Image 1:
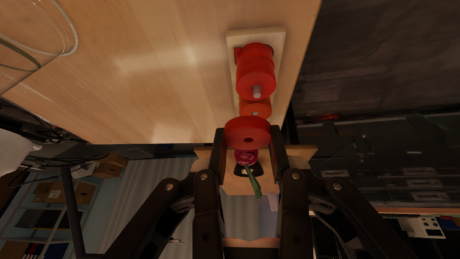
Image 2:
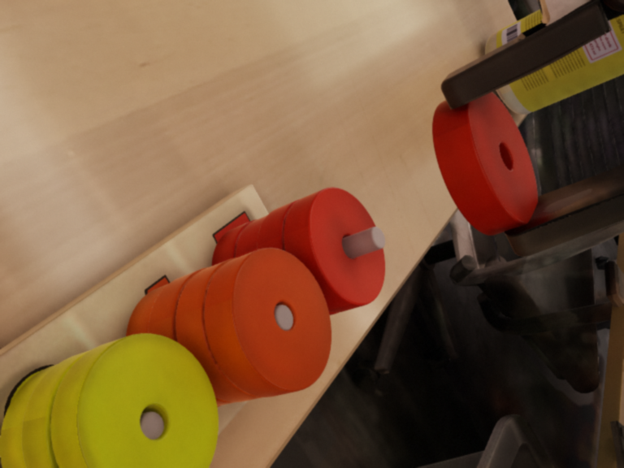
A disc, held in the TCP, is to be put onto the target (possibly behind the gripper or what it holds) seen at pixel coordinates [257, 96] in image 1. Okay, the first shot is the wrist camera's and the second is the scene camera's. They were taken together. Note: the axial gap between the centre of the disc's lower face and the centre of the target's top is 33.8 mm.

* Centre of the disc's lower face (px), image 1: (247, 128)
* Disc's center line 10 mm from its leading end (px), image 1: (247, 140)
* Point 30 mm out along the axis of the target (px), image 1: (258, 124)
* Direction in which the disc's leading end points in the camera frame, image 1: [0.03, -0.86, 0.51]
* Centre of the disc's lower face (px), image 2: (469, 168)
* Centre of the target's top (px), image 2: (379, 237)
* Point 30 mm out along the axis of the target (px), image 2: (471, 204)
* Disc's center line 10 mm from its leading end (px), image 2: (504, 154)
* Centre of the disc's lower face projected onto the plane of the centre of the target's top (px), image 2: (365, 208)
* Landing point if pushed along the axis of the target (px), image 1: (246, 96)
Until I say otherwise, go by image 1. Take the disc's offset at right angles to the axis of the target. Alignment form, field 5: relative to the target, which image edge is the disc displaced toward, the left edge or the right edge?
Left edge
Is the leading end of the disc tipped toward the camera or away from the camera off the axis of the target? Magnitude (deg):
Away, 1 degree
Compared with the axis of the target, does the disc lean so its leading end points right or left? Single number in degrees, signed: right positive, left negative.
0
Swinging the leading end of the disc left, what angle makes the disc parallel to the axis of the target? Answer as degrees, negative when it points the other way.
0
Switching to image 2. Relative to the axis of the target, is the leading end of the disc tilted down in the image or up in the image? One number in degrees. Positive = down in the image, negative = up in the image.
0
